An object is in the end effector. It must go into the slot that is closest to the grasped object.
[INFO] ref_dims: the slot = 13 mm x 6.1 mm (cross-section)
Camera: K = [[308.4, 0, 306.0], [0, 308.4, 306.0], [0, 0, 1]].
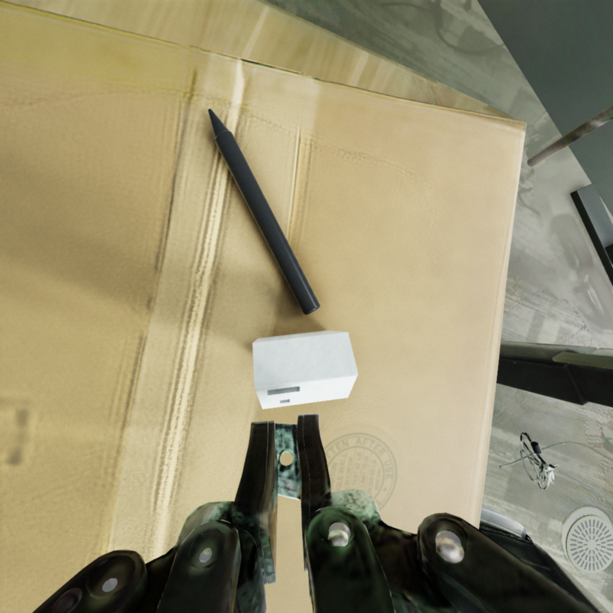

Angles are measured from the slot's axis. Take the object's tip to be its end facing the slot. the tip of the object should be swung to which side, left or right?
left
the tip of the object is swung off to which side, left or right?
right
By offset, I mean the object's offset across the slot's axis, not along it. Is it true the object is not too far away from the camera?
No
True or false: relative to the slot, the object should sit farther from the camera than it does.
False
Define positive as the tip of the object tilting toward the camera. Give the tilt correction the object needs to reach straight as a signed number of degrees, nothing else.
5
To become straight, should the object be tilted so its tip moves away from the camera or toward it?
It should be tilted so its tip moves toward the camera.
